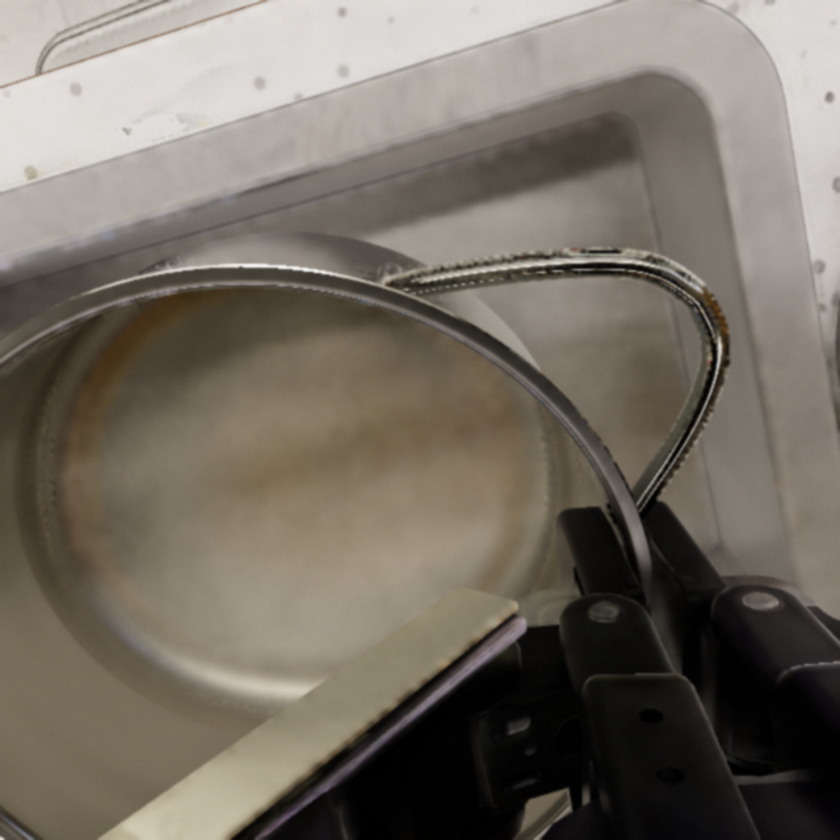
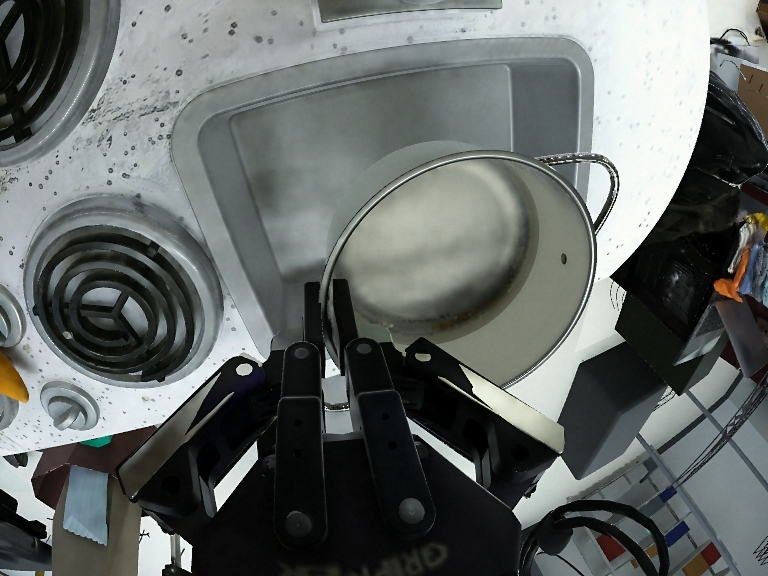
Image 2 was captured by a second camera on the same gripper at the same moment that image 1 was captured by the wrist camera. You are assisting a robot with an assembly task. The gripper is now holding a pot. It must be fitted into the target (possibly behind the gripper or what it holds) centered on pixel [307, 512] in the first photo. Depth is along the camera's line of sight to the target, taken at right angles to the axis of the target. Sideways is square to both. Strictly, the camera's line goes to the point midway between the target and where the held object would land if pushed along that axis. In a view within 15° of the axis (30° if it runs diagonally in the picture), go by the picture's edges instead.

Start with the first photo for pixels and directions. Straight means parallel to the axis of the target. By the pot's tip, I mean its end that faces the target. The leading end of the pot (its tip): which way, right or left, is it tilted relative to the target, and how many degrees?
Left, 7°

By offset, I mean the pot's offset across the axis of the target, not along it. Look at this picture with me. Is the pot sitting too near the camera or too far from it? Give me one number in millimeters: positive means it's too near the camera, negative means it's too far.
+15.8 mm

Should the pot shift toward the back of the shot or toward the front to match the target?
Toward the back

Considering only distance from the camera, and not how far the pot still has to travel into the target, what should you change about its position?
Move it farther from the camera
